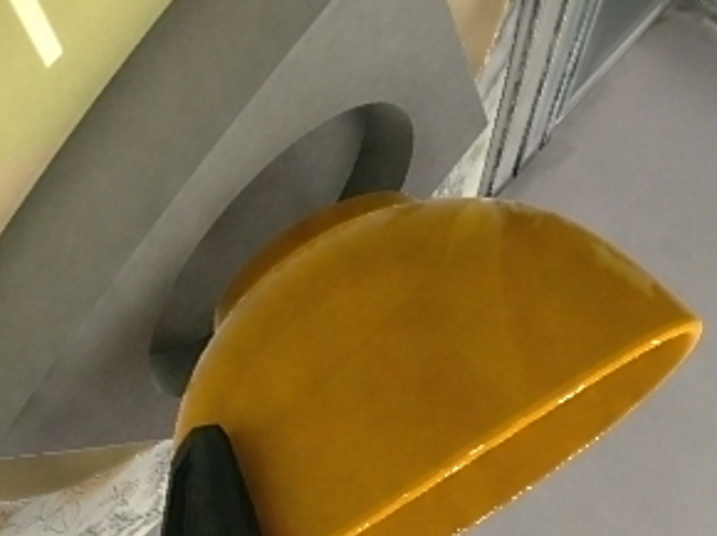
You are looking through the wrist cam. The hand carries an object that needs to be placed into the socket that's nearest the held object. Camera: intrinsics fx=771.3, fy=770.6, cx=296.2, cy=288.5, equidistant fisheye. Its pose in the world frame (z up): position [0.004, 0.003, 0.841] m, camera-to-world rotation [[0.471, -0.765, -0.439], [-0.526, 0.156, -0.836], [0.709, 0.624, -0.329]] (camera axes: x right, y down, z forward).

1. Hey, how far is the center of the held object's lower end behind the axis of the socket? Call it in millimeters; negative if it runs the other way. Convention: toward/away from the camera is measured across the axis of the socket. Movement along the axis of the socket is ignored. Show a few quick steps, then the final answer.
Leading end at (324, 276), socket at (292, 259)
Gap along the axis ≈ 10.0 mm
Pushed straight in, it lands at (291, 249)
Its miss has a component of 7.7 px toward the viewer
Scale that way ≈ 1.6 px/mm
Offset = 7.7 / 1.6 = 4.8 mm
=> -4.8
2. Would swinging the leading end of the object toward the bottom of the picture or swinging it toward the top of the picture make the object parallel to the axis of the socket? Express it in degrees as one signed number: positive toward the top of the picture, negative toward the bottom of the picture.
-15
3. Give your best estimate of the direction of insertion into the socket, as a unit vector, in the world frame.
[0.00, 0.00, -1.00]
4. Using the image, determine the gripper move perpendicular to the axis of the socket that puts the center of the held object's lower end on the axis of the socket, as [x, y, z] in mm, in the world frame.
[-3.6, -3.6, 0.0]
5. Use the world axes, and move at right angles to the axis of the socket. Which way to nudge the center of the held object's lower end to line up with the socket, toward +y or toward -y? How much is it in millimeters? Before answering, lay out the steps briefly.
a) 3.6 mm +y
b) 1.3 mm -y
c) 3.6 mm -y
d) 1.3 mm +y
Move toward the bottom of the picture ≈ 1.7 mm, along [-0.90, 0.44, 0.00]
Move away from the viewer ≈ 4.8 mm, along [-0.44, -0.90, 0.00]
y: 1.7 × 0.44 + 4.8 × -0.9 = -3.6 mm
=> c
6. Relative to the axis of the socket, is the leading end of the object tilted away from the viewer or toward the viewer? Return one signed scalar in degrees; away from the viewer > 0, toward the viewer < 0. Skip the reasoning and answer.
8
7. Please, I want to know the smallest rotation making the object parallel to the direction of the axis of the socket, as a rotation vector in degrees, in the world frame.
[14, 10, 0]
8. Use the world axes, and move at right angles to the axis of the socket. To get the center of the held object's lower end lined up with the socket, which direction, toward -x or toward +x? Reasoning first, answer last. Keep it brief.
Move toward the bottom of the picture ≈ 1.7 mm, along [-0.90, 0.44, 0.00]
Move away from the viewer ≈ 4.8 mm, along [-0.44, -0.90, 0.00]
x: 1.7 × -0.9 + 4.8 × -0.44 = -3.6 mm
=> -x
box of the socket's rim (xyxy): [148, 103, 413, 397]
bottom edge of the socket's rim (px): (174, 397)
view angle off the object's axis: 65 degrees
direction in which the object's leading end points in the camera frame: [-0.48, -0.76, 0.44]
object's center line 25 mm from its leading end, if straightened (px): (409, 350)
